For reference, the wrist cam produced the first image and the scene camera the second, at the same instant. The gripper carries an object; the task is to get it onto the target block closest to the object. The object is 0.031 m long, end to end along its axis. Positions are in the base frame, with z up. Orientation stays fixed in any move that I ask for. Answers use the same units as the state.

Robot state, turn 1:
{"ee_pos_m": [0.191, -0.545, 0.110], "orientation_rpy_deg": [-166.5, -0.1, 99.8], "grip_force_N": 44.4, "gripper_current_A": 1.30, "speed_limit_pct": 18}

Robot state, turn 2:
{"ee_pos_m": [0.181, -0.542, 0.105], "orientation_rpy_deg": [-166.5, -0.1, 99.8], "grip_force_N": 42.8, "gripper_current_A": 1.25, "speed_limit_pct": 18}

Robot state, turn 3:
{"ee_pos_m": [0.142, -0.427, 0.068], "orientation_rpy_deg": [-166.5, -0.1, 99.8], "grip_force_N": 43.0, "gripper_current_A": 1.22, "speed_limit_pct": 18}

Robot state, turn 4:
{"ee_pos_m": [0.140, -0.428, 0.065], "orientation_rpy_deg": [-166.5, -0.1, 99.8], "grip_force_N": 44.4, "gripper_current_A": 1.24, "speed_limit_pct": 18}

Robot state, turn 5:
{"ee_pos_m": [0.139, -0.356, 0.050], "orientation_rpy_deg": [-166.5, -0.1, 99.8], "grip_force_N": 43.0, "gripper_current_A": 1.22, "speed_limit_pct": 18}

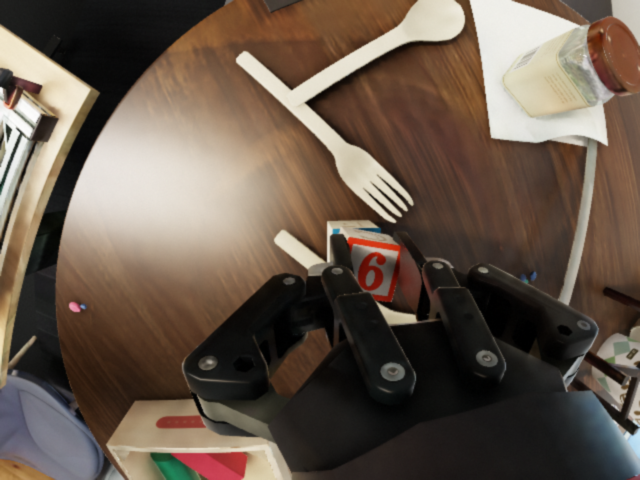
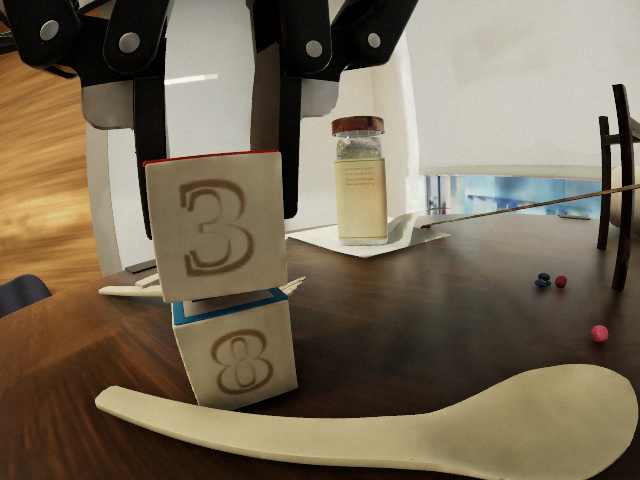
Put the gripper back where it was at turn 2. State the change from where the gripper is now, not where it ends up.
[0.042, -0.186, 0.055]
